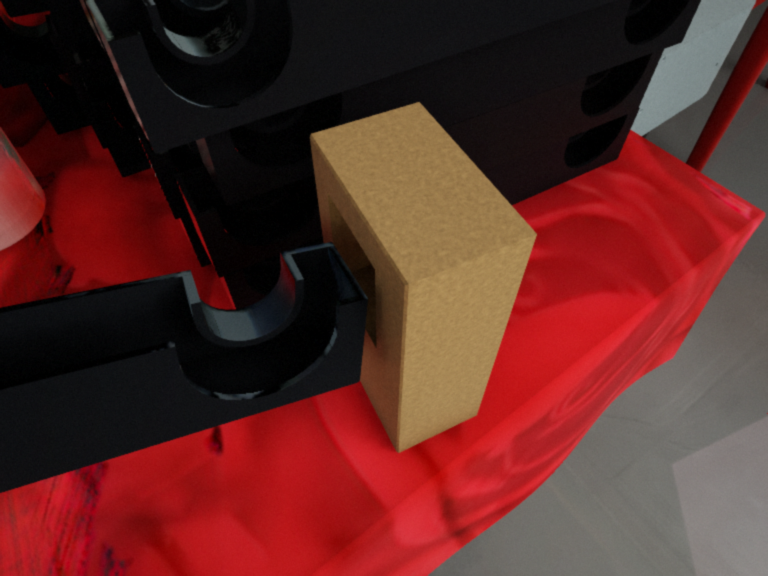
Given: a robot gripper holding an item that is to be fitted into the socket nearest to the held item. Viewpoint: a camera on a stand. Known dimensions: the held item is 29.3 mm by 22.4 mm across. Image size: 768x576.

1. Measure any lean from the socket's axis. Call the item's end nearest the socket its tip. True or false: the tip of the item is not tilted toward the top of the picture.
True
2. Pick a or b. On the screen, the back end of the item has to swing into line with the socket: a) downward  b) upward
a
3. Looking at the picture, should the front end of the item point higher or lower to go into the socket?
higher
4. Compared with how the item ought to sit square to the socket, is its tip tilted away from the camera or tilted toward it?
Away from the camera
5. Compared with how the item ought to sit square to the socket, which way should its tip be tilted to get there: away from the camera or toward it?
Toward it
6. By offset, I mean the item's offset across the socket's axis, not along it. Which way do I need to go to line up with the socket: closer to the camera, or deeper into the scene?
Deeper into the scene.
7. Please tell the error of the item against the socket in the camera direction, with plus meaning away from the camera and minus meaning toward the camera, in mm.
-5 mm
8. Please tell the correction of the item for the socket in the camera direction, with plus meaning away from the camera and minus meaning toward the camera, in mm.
+5 mm
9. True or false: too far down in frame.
True
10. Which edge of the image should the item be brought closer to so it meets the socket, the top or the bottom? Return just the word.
top
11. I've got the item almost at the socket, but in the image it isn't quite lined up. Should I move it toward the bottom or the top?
top
